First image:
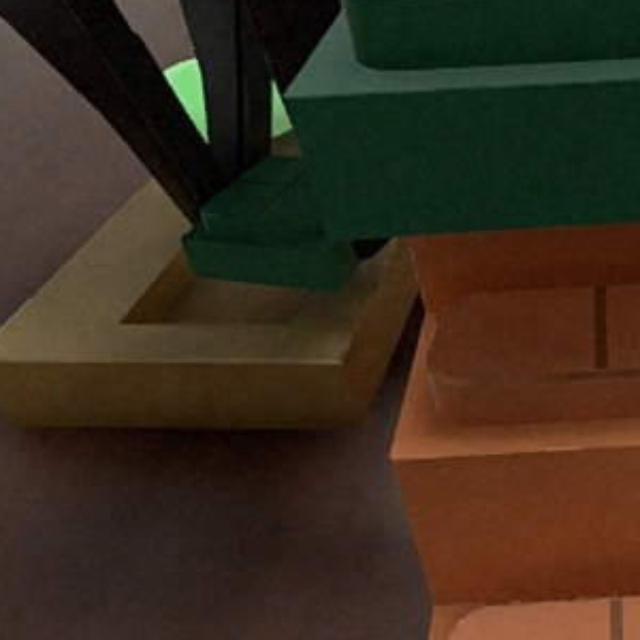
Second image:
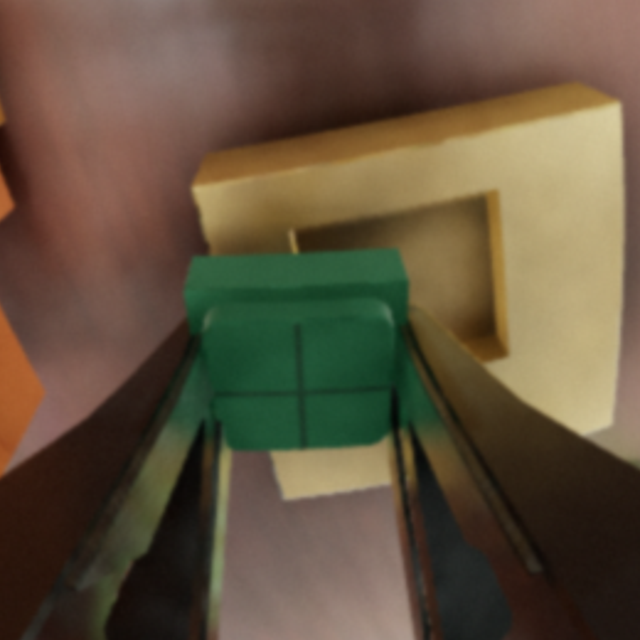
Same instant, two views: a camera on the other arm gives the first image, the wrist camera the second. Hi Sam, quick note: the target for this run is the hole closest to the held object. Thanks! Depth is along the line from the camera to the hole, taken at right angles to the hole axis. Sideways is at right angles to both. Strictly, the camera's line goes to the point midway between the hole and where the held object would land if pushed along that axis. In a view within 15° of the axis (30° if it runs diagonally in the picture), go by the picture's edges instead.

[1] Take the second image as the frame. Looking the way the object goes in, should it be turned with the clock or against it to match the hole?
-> Against it
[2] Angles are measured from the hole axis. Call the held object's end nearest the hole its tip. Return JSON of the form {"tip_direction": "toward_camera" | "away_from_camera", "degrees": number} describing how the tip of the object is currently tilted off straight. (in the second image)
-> {"tip_direction": "toward_camera", "degrees": 3.5}
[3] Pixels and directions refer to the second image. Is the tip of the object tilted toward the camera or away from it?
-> toward
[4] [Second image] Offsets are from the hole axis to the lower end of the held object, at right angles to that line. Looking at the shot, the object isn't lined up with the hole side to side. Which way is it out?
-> Left
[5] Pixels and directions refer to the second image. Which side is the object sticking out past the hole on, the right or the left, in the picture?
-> left
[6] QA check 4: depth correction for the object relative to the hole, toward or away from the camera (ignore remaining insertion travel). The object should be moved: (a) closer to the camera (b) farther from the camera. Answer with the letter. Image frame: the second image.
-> b
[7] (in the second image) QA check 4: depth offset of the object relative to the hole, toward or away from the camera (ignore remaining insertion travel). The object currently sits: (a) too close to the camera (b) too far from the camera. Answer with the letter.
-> a
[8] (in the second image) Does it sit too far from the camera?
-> No.
